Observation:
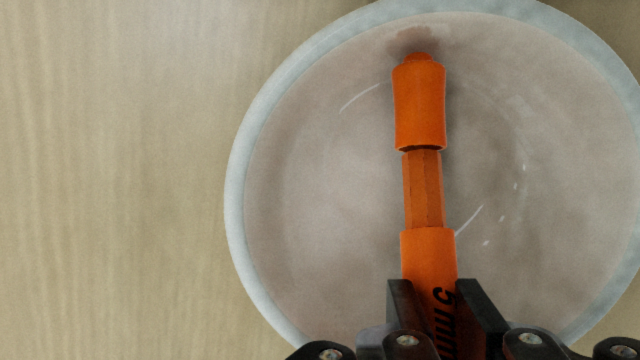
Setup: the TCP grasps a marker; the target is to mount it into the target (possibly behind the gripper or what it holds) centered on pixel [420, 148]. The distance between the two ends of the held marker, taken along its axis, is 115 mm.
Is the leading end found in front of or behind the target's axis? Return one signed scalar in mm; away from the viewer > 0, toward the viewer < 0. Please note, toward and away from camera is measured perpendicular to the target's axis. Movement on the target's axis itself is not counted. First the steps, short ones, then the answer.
Leading end at (421, 155), target at (420, 148)
Gap along the axis ≈ 1.8 mm
Pushed straight in, it lands at (420, 150)
Its miss has a component of 1.4 px away from the viewer
Scale that way ≈ 0.48 px/mm
Offset = 1.4 / 0.48 = 2.9 mm
So: 2.9

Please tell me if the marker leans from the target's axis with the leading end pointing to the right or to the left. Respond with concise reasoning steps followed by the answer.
Leading end at (421, 155)
50 mm back along its center line: (431, 303)
If it were straight, that would be at (425, 302)
The difference has a component of 5.7 px to the right
At about 3.12 px/mm, that's 5.7 / 3.12 = 1.8 mm
Its rear end leans asin(1.8 / 50) = 2° that way, so its leading end points to the left
So: left

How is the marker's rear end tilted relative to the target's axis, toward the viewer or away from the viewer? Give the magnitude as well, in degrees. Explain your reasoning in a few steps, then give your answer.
If it were straight, the marker would be seen about 81° from end-on
It's seen about 71° from end-on
Its rear end leans 81 - 71 = 10° toward the viewer, so its leading end points away from the viewer
So: toward, 10°
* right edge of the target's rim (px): (443, 147)
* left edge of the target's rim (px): (398, 149)
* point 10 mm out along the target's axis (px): (421, 177)
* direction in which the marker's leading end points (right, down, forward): [-0.01, -0.96, 0.29]
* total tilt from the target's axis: 10°
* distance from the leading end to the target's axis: 2.9 mm
